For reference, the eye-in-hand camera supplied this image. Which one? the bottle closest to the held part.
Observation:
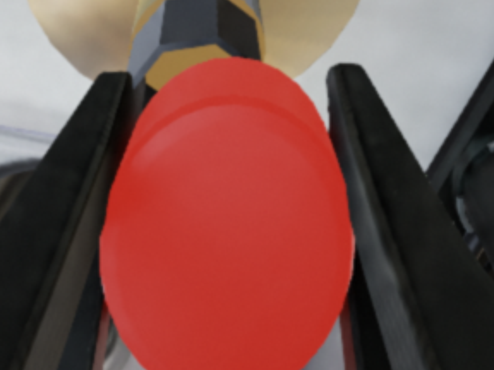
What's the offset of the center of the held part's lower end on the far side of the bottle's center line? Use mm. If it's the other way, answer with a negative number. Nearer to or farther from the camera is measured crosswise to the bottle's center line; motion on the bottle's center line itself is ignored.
0
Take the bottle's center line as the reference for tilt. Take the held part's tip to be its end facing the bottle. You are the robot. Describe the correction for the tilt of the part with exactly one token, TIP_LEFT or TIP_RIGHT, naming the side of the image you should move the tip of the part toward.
TIP_LEFT
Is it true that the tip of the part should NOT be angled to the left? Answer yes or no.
no
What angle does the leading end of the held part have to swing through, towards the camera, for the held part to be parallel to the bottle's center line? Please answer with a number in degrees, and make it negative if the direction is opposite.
16
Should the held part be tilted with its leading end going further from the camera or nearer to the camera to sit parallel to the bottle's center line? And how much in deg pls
nearer, 16°
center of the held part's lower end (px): [229, 166]
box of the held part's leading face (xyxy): [127, 54, 330, 288]
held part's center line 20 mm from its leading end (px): [228, 248]
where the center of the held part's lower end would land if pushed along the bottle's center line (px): [226, 108]
